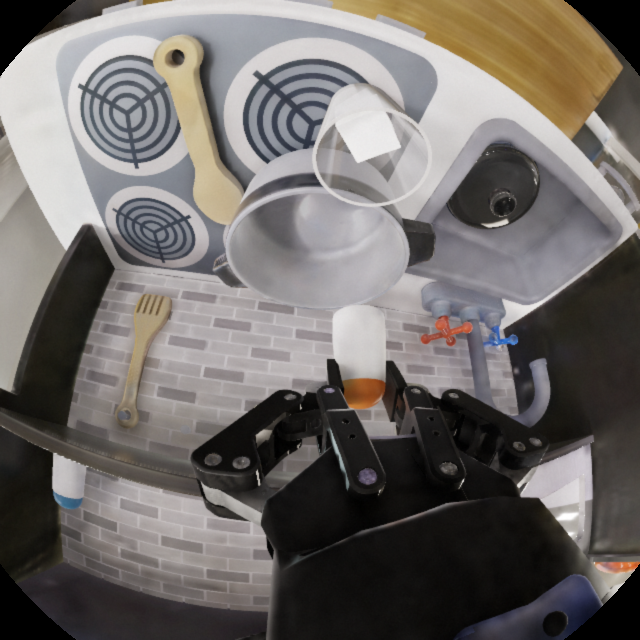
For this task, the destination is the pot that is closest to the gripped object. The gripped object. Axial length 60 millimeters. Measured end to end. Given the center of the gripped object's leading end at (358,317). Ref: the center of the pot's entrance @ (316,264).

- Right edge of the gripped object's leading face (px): (383,317)
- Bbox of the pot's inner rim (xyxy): [229, 194, 405, 308]
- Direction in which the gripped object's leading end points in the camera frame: [0.03, -0.88, 0.47]
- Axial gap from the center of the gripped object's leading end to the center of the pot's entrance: 31.7 mm
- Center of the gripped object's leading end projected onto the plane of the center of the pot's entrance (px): (356,278)
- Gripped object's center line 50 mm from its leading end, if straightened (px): (360,392)

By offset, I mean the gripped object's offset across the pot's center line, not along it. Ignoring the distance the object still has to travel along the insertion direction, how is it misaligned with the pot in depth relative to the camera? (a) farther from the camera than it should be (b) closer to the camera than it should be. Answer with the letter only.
a

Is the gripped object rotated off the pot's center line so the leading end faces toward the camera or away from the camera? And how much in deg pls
Away, 1°

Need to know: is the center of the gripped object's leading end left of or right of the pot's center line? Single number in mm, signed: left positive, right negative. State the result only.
-27.8

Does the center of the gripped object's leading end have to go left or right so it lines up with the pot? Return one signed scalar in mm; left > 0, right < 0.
27.8
